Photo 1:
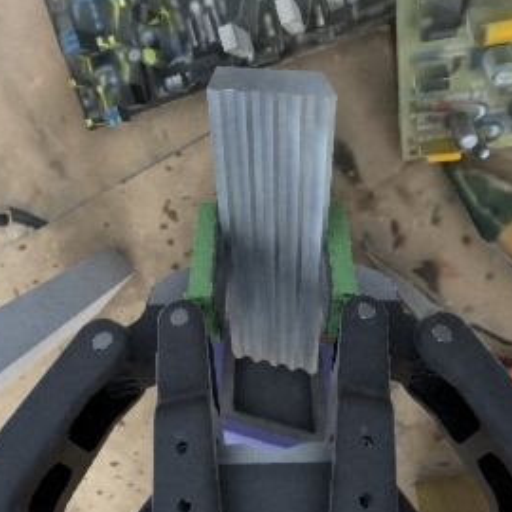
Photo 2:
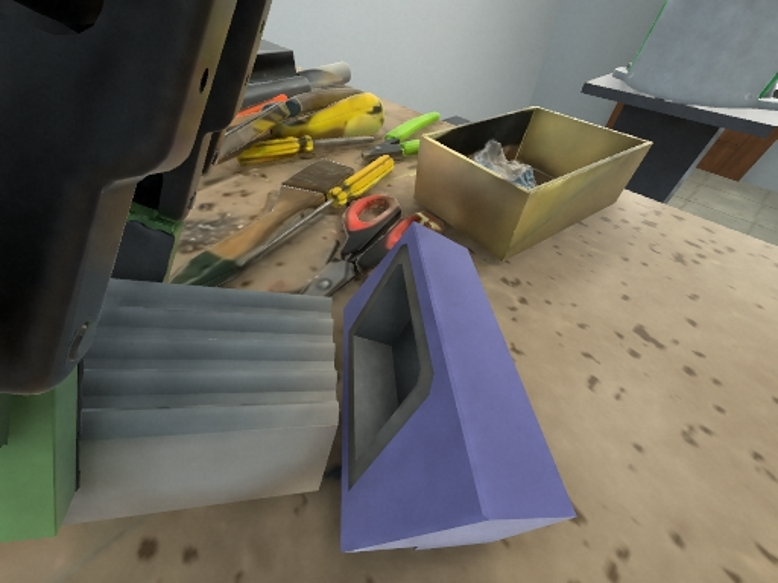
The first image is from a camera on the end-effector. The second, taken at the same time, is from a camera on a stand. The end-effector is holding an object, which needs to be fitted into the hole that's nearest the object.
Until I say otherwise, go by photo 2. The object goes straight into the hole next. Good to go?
Not yet. Tilt the object's back end 12° up in the image and 10° towards the camera, pivoting on its leading end. Shift the object 11 mm up in the image and 11 mm towards the camera. Then slide it straight in.
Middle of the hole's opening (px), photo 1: (272, 382)
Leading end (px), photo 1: (272, 336)
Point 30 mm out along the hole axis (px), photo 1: (272, 352)
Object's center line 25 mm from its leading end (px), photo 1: (271, 294)
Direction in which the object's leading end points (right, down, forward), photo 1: [0.01, 0.87, 0.50]
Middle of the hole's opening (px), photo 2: (380, 352)
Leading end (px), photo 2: (325, 387)
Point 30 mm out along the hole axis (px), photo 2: (261, 321)
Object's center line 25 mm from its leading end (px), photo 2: (220, 388)
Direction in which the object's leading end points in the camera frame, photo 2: [0.93, 0.09, 0.35]
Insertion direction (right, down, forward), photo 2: [0.83, 0.31, 0.45]
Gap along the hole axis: 8 mm
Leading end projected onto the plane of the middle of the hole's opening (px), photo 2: (352, 391)
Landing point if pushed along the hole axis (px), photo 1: (272, 344)
